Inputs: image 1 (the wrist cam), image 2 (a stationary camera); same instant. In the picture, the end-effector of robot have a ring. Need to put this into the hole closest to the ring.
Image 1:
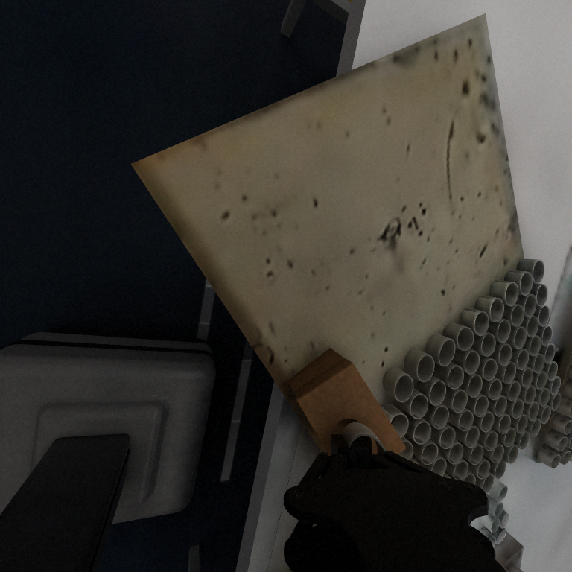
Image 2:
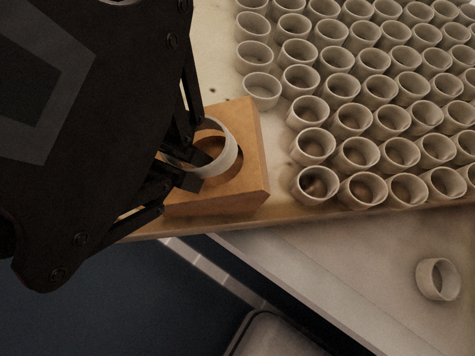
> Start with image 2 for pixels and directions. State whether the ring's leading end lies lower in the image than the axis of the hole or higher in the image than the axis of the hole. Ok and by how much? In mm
higher, 2.6 mm
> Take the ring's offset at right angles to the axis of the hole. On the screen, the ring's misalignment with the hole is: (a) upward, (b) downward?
(a) upward
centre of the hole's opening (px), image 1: [352, 442]
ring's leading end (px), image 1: [359, 446]
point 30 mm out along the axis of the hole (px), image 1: [366, 465]
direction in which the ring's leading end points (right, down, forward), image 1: [-0.03, 0.13, 0.99]
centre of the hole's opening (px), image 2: [212, 160]
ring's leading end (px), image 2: [206, 152]
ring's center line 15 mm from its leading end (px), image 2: [195, 144]
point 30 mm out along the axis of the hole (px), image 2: [188, 145]
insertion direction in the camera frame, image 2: [0.27, 0.16, 0.95]
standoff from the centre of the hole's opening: 8.9 mm
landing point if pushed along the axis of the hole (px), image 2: [212, 155]
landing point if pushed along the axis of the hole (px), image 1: [355, 440]
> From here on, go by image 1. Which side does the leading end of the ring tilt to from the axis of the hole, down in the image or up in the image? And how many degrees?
up, 2 degrees
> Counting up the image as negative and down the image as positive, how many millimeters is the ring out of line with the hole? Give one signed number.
-1.3 mm
